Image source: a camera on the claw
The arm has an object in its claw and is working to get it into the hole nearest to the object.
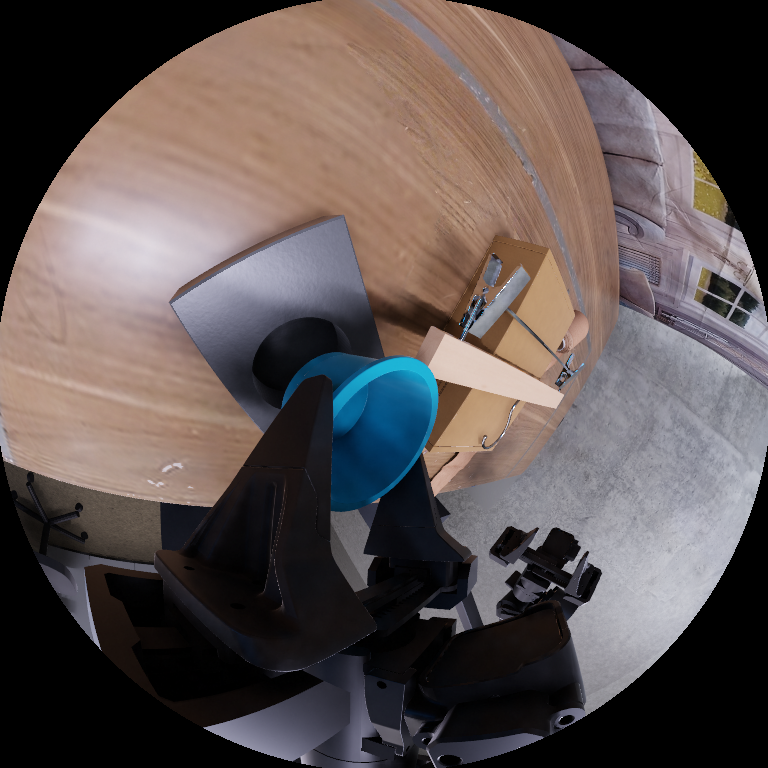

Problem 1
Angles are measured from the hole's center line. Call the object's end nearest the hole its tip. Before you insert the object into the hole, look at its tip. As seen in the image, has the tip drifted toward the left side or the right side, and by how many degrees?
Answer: The left side, 13 degrees
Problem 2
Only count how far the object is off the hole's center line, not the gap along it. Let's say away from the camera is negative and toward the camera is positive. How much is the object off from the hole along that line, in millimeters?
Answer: -5.8 mm
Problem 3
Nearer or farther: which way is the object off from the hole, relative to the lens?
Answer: Farther
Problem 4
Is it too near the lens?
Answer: No
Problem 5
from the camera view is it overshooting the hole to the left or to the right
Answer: to the right
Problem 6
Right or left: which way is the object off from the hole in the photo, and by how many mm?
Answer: Right, 1.3 mm
